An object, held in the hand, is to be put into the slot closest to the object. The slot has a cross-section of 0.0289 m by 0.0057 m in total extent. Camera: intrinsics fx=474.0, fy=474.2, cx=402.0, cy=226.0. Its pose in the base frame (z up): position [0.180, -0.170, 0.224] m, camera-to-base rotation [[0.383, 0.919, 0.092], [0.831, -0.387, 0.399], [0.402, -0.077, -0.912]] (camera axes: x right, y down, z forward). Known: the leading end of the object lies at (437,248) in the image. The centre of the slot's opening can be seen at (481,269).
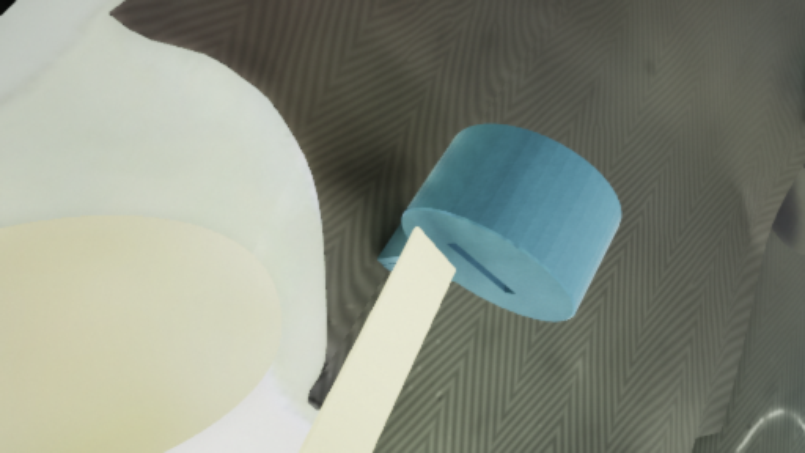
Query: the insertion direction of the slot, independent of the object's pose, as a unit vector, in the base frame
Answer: [-0.50, 0.87, 0.00]

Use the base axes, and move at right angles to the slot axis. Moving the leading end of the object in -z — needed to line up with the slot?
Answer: Yes

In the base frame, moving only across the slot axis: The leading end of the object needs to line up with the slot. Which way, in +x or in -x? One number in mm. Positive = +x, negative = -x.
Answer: +16

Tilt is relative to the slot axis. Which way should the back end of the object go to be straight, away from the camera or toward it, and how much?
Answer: Away from the camera, 3.7 degrees.

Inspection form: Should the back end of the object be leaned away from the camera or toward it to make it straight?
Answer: The back end should be leaned 3.7° away from the camera.

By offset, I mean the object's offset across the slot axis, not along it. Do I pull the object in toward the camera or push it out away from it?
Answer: Push it out away from the camera, 10 mm.

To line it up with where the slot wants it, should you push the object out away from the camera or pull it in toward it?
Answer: Push out

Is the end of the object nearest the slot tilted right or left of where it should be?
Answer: left

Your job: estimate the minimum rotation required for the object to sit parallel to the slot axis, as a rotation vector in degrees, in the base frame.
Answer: [5, 3, -4]

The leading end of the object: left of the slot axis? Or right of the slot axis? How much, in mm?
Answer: Left, 16 mm

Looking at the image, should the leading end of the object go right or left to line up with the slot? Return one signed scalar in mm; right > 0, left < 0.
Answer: +16

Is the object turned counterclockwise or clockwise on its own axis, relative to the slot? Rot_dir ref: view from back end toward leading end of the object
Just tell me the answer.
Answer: Clockwise

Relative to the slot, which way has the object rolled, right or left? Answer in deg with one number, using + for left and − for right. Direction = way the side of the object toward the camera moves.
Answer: -24.3

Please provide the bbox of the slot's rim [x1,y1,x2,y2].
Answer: [446, 242, 516, 293]

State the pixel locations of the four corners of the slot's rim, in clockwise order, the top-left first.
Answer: (446,243), (455,242), (516,293), (506,293)

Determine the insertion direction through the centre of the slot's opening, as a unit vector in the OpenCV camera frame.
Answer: [0.53, -0.79, 0.30]

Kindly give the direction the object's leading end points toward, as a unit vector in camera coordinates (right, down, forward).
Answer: [0.44, -0.82, 0.37]

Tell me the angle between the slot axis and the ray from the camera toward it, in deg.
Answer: 71.8°

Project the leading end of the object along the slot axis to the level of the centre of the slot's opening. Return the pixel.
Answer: (445,235)

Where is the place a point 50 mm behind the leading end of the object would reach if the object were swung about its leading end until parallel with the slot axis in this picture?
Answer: (347,390)
